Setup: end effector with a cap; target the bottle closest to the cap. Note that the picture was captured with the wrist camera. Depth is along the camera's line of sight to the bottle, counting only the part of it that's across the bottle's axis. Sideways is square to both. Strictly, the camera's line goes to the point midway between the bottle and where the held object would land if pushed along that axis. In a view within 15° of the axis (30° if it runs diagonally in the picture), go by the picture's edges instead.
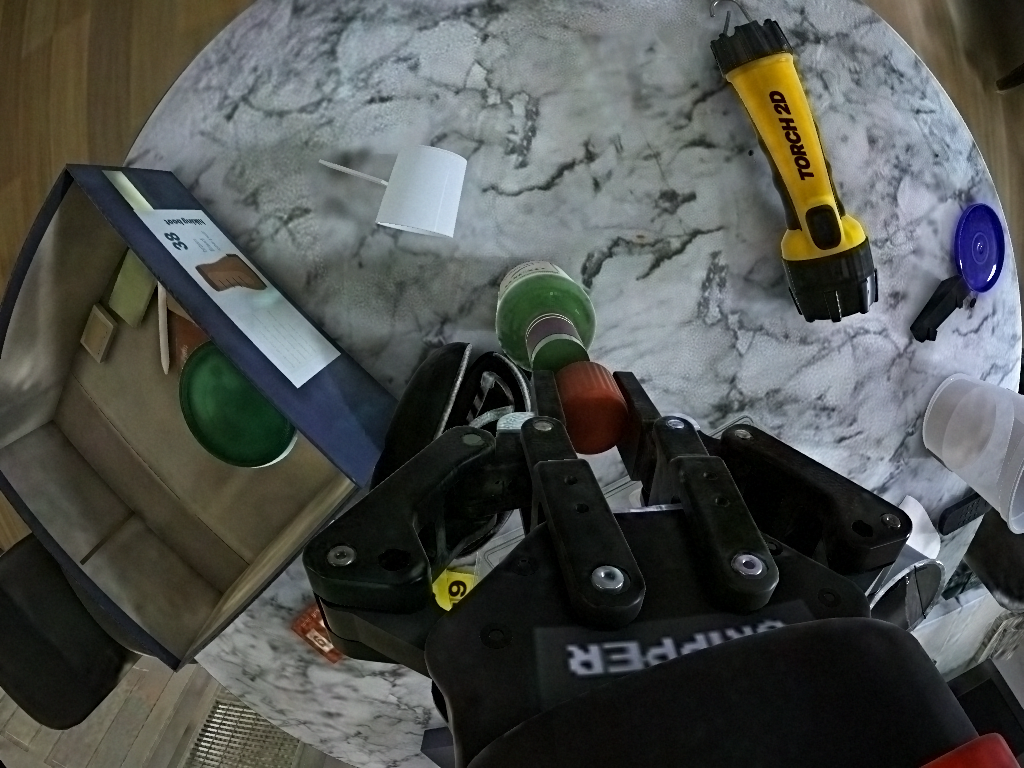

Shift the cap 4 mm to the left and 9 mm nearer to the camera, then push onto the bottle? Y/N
No. Swing the cap's rear end 7° nearer to the camera, pivoting on its leading end. Then make that move, and push it straight on.
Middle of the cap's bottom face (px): (582, 392)
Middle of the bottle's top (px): (561, 367)
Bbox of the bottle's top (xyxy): [532, 338, 590, 395]
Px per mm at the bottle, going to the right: 2.9
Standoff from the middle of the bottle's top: 6 mm
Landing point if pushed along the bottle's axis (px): (580, 387)
